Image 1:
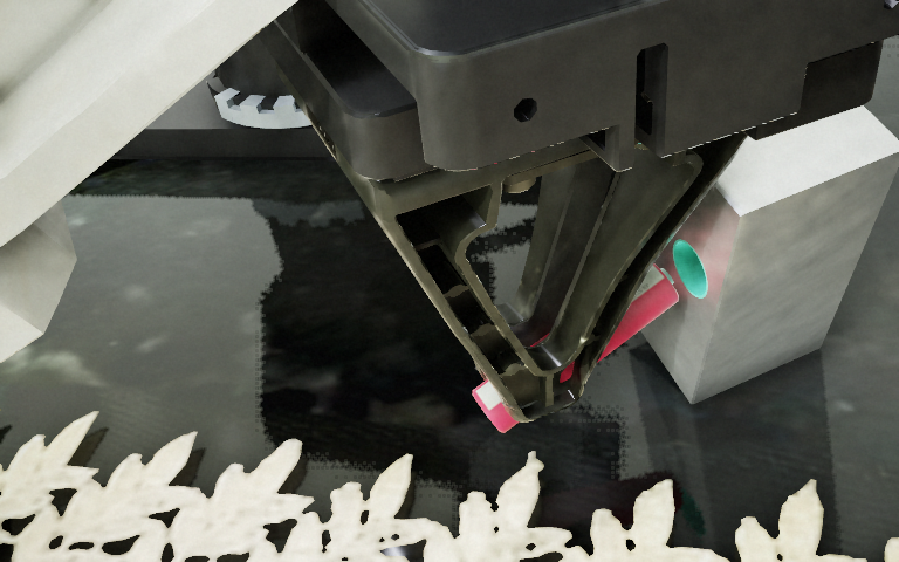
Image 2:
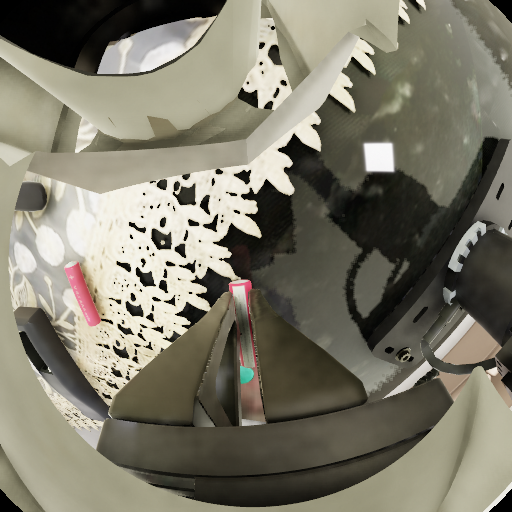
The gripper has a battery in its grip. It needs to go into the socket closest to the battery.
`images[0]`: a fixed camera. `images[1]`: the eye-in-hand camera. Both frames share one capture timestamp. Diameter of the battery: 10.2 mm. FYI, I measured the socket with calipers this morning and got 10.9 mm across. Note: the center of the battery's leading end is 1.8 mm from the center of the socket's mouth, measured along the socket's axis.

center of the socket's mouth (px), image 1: (689, 268)
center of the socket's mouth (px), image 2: (242, 374)
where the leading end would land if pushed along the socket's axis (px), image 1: (676, 272)
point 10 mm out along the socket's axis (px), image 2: (240, 362)
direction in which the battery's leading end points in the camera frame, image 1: [0.80, -0.61, -0.01]
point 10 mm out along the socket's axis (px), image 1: (643, 288)
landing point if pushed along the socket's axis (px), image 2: (251, 367)

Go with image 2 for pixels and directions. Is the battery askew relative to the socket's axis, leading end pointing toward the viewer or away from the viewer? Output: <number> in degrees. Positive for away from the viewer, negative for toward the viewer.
-20

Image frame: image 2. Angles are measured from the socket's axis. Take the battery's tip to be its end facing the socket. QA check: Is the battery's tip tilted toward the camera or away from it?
The tip is tilted 20° toward the camera.
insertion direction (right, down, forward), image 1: [0.91, -0.36, 0.20]
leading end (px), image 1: (668, 275)

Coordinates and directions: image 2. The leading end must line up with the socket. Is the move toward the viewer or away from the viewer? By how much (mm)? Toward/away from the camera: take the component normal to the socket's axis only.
toward, 3.8 mm

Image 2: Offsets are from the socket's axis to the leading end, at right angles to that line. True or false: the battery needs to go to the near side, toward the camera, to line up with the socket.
True
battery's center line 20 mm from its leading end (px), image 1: (585, 337)
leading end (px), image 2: (251, 365)
